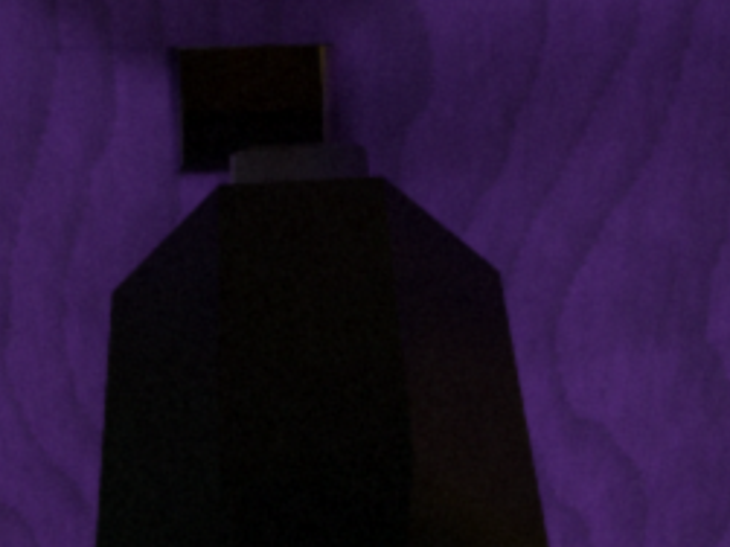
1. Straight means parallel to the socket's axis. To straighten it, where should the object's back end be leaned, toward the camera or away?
It should be leaned away from the camera.
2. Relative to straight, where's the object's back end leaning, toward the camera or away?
It's leaning toward the camera.
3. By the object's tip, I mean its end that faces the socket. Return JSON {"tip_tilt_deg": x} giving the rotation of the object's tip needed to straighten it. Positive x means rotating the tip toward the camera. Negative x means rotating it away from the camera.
{"tip_tilt_deg": 12.2}
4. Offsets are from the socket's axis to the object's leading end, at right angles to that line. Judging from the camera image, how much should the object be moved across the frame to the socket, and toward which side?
3.1 mm toward the left
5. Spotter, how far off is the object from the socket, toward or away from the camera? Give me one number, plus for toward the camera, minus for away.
-4.4 mm
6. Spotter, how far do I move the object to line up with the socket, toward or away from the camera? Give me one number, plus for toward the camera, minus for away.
+4.4 mm
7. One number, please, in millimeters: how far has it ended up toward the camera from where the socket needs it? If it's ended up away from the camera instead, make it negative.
-4.4 mm
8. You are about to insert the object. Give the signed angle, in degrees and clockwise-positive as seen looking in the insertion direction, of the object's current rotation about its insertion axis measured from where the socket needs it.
-3.2°
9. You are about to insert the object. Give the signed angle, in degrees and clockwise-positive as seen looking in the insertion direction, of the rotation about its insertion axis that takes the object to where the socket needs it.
+3.2°
